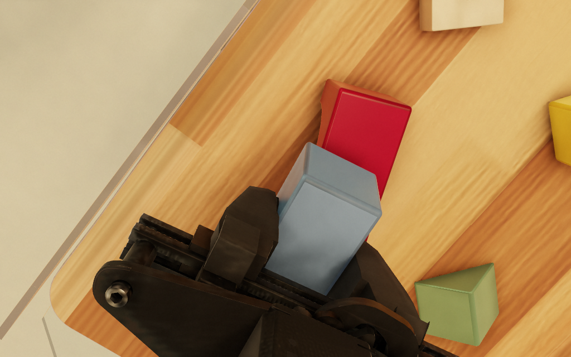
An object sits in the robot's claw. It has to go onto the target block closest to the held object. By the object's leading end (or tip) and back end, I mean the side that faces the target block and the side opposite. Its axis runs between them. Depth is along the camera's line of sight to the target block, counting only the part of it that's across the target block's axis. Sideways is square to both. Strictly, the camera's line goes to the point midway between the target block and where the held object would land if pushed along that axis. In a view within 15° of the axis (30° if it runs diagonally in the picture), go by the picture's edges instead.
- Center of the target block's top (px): (353, 174)
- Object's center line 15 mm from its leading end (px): (301, 243)
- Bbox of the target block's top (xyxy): [294, 86, 414, 252]
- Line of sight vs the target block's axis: 21°
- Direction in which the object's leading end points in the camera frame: [0.09, -0.45, 0.89]
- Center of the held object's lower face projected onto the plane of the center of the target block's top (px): (300, 212)
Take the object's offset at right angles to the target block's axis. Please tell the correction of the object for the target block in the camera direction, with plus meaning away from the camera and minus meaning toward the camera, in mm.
-3 mm
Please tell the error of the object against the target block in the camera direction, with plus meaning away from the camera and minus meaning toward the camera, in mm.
+3 mm
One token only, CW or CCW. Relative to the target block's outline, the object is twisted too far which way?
CW
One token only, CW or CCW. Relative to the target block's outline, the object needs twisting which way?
CCW
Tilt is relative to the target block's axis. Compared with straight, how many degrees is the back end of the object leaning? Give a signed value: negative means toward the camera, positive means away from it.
+3°
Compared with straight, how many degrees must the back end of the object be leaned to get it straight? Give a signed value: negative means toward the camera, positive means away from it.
-3°
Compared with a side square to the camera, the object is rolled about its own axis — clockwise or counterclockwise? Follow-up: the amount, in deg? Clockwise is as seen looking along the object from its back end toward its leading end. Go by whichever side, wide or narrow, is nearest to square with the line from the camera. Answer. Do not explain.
Clockwise, 22°
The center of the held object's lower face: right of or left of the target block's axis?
Left
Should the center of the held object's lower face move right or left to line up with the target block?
Right
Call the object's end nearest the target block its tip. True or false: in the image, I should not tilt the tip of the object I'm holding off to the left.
False
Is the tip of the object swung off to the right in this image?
Yes.
